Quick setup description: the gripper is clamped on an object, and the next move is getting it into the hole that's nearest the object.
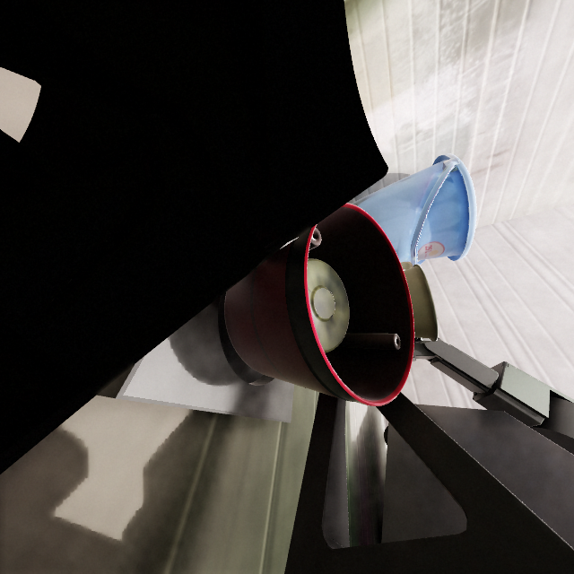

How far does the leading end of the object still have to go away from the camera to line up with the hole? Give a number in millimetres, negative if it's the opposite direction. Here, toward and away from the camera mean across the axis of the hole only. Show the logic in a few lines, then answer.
Leading end at [283, 309], hole at [264, 319]
Gap along the axis ≈ 13.8 mm
Pushed straight in, it lands at [262, 312]
Its miss has a component of 1.2 px toward the camera
Scale that way ≈ 1.01 px/mm
Offset = 1.2 / 1.01 = 1.2 mm
Final answer: 1.2
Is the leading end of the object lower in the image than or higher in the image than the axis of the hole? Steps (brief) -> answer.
Leading end at [283, 309], hole at [264, 319]
Gap along the axis ≈ 13.8 mm
Pushed straight in, it lands at [262, 312]
Its miss has a component of 6.6 px up in the image
Scale that way ≈ 1.75 px/mm
Offset = 6.6 / 1.75 = 3.8 mm
Final answer: Higher
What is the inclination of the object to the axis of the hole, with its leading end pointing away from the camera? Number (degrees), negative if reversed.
23
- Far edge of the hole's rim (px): [290, 315]
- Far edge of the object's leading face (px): [322, 305]
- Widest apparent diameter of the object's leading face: 125 px
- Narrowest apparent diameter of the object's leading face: 100 px
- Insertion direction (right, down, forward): [-0.88, 0.18, 0.45]
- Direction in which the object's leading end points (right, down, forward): [-0.62, 0.19, 0.76]
